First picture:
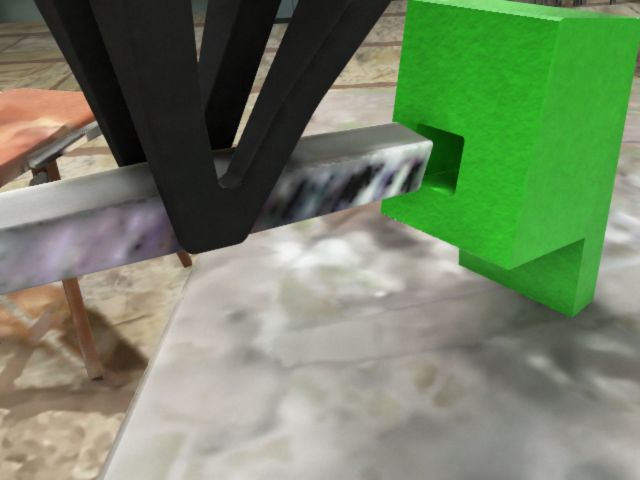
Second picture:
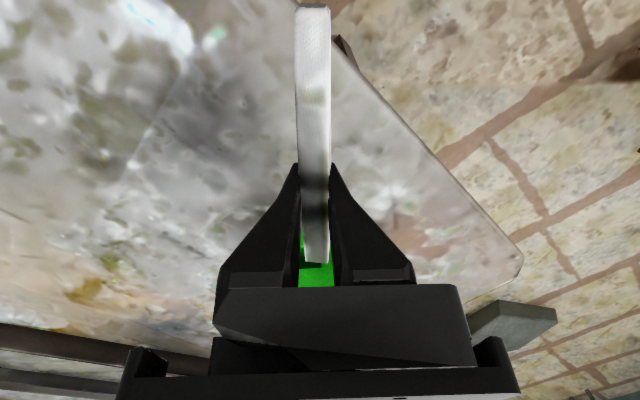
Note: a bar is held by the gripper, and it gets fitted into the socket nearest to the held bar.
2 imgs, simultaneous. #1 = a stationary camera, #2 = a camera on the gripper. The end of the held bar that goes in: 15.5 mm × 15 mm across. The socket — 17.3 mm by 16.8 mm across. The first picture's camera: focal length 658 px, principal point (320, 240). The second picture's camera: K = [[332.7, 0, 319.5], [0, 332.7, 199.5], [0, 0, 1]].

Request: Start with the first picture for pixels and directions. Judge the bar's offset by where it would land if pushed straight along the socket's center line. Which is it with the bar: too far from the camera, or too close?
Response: Too far from the camera, 5.2 mm.

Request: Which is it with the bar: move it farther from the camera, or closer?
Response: Move it closer to the camera, 5.2 mm.

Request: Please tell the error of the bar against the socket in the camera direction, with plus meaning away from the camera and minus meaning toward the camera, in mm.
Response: +5.2 mm

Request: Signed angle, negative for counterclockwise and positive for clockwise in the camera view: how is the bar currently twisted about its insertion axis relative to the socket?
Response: 9.4°

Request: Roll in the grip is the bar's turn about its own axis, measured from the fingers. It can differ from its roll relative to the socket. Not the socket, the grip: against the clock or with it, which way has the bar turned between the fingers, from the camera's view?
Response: with

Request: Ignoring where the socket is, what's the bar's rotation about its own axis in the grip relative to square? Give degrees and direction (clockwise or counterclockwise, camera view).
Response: 7.9° clockwise

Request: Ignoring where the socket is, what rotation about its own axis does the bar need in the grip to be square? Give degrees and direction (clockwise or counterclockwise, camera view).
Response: 7.9° counterclockwise

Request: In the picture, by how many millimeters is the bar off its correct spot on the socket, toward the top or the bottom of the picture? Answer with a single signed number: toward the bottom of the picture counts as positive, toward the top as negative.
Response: -2.6 mm
